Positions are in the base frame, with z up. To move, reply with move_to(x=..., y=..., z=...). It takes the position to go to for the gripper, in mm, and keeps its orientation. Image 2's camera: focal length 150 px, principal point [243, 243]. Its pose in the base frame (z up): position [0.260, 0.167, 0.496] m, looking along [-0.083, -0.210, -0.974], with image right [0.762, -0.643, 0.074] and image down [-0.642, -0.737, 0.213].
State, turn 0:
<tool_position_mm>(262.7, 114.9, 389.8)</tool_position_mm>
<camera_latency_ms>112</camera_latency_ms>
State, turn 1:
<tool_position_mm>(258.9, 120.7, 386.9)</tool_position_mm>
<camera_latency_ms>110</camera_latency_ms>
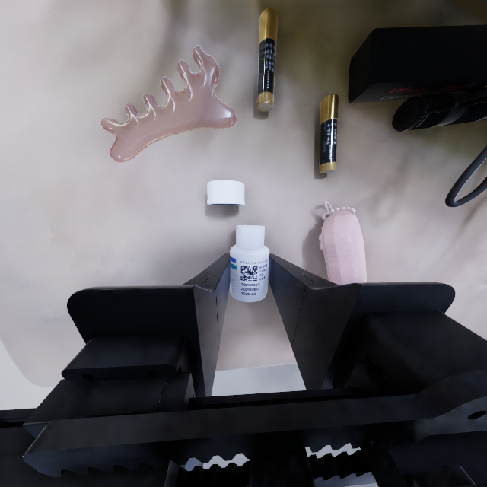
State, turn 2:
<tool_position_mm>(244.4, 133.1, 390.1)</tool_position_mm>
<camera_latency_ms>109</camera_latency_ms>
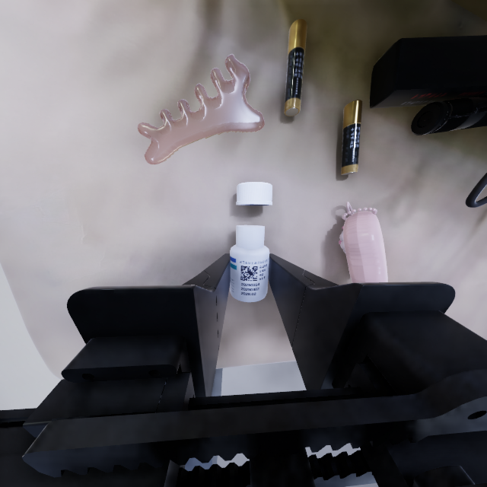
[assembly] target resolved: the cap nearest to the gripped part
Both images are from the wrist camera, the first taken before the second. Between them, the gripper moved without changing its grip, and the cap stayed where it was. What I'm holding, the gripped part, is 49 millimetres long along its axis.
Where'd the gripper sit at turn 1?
(258.9, 120.7, 386.9)
